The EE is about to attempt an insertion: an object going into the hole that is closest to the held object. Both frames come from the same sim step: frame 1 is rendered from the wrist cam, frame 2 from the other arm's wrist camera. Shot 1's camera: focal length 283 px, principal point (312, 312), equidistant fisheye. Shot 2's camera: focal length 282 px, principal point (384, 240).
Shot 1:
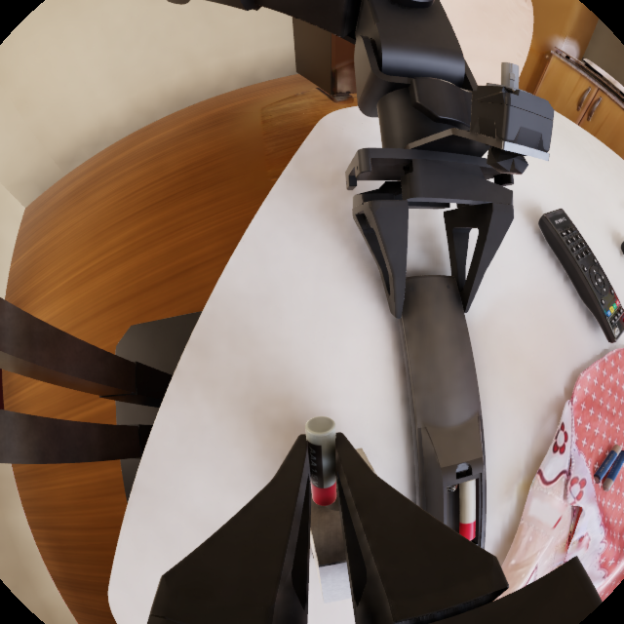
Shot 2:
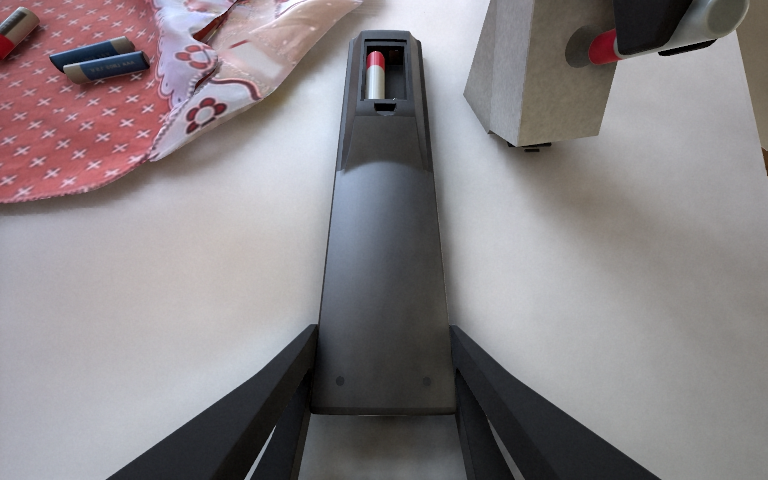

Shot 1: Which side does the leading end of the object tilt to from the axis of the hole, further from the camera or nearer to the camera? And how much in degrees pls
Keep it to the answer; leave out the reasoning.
Further, 8°
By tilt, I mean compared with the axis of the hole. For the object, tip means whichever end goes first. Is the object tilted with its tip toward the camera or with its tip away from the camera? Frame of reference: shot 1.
It's tilted 8° with its tip away from the camera.
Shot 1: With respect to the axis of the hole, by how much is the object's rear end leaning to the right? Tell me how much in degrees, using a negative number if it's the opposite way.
1
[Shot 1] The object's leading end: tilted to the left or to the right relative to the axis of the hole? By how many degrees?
Left, 1°
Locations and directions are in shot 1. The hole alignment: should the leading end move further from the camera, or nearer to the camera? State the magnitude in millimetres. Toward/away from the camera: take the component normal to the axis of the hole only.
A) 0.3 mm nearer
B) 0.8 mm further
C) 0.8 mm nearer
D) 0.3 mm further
C
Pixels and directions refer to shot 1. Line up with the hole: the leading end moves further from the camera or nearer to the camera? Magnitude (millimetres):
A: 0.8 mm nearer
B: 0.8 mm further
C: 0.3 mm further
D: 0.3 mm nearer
A
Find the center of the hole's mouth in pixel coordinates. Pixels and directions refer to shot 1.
(338, 499)
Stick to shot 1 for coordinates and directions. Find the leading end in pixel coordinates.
(324, 498)
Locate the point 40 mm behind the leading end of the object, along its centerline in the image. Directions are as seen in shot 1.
(320, 433)
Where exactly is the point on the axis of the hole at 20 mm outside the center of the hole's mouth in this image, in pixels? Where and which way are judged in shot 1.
(337, 466)
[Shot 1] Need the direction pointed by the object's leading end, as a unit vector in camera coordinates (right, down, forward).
[0.06, 0.95, 0.30]
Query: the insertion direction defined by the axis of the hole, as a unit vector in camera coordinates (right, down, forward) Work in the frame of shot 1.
[0.08, 0.98, 0.16]
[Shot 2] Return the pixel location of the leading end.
(599, 49)
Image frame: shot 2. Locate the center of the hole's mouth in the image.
(584, 46)
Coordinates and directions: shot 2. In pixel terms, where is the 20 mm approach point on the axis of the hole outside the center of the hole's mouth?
(622, 44)
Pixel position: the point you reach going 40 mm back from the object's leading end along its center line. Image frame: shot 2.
(709, 17)
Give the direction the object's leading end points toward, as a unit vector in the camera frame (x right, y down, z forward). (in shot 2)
[0.01, -0.41, 0.91]
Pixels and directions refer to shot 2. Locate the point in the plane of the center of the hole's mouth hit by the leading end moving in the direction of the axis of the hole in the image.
(599, 49)
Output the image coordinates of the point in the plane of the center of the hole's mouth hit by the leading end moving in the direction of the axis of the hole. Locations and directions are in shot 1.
(324, 499)
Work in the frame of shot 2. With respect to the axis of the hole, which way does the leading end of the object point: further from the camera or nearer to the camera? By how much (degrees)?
Further, 1°
